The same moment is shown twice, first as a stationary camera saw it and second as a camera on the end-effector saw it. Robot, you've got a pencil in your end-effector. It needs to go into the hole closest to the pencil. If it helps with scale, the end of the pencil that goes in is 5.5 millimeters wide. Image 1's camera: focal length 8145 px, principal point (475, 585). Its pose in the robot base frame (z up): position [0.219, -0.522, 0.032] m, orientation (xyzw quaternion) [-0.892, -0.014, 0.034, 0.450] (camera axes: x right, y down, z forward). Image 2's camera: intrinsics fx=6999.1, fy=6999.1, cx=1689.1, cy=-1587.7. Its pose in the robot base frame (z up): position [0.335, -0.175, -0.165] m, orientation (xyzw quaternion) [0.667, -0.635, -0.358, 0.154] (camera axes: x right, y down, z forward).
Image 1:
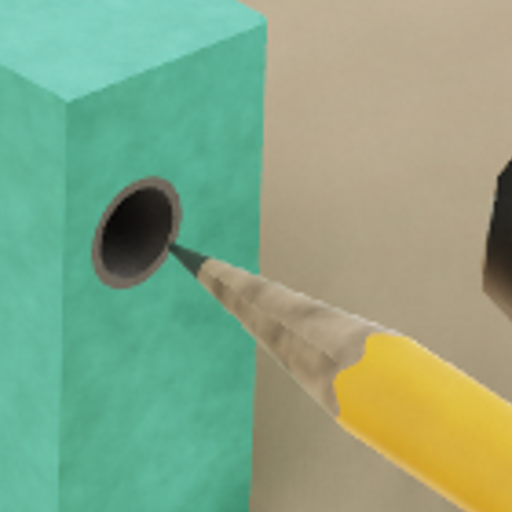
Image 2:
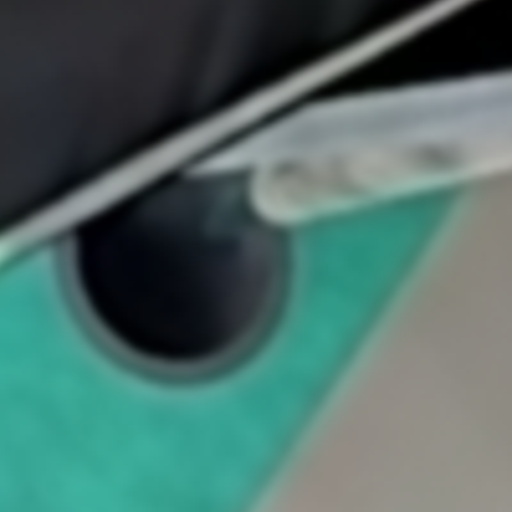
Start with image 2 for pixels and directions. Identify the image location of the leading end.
(210, 230)

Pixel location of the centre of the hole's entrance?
(174, 254)

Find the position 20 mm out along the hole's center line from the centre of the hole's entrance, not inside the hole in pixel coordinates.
(506, 59)

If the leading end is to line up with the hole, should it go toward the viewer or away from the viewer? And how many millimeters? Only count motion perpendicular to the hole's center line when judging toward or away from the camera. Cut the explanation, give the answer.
away, 0.3 mm

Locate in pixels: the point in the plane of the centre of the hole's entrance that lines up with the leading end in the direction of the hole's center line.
(164, 257)

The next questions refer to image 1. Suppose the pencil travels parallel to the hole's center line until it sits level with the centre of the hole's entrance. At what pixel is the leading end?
(139, 228)

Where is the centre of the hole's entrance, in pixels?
(136, 233)

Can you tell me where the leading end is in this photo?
(169, 245)

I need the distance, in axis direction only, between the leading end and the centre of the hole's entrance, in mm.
2.9 mm

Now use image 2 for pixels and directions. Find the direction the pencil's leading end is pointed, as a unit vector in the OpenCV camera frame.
[-0.64, 0.45, 0.62]
